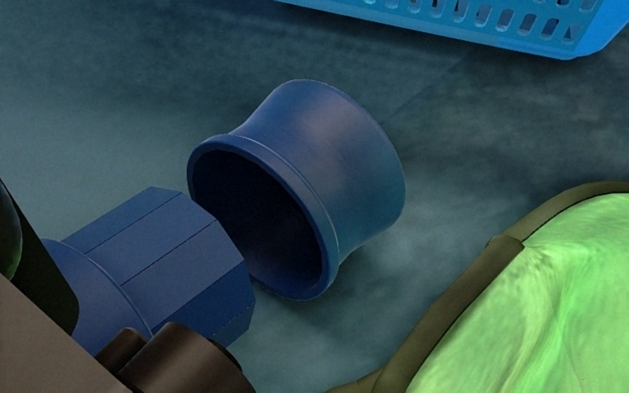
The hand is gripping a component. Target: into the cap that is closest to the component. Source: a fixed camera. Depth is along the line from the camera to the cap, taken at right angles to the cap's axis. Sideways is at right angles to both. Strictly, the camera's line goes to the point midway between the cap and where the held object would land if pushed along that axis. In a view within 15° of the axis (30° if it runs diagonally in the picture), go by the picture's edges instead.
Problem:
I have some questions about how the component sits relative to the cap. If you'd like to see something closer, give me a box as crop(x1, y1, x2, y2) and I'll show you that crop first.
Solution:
crop(40, 13, 420, 393)
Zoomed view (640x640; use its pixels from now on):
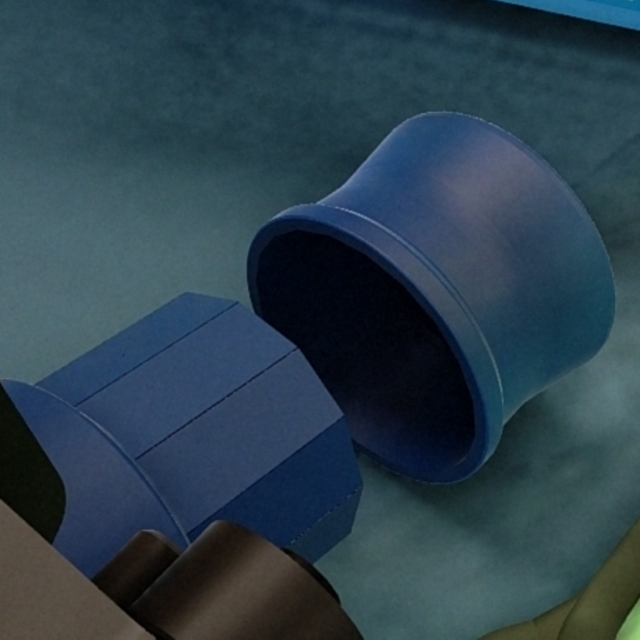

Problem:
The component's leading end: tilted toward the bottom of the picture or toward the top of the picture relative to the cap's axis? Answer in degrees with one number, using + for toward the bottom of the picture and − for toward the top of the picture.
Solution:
4

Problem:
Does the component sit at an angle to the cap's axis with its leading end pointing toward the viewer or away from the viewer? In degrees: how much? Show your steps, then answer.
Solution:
If it were straight, the component would be seen about 65° from end-on
It's seen about 58° from end-on
Its back end leans 65 - 58 = 7° toward the viewer, so its leading end points away from the viewer
So: away, 7°
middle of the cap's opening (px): x=361, y=355
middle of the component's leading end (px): x=251, y=423
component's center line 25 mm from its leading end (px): x=116, y=518
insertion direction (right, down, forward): [0.63, -0.55, 0.55]
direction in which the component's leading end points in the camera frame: [0.61, -0.45, 0.65]
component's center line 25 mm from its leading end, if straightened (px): x=117, y=534
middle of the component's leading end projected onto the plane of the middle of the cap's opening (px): x=346, y=344
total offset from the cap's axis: 3.0 mm
